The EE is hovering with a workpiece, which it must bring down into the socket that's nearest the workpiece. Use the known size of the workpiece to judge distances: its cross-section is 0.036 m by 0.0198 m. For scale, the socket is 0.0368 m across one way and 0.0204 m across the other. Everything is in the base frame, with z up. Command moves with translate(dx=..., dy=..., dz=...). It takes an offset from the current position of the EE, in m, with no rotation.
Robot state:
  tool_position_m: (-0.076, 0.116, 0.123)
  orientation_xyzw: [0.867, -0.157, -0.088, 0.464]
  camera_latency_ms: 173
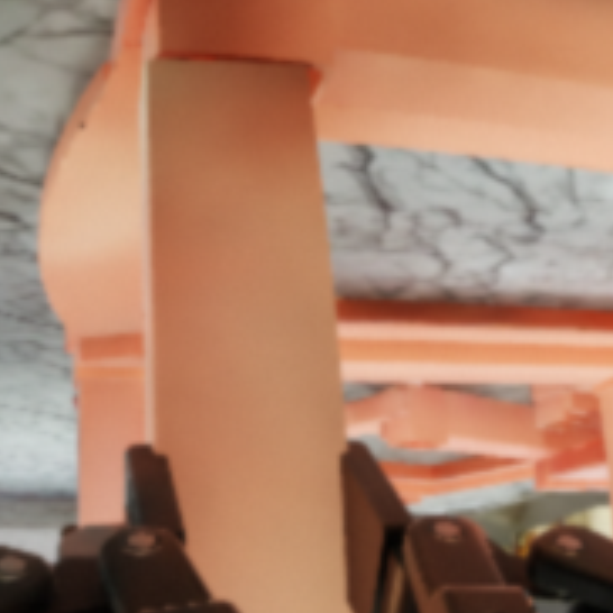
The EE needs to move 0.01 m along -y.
translate(dx=0.000, dy=-0.010, dz=0.000)
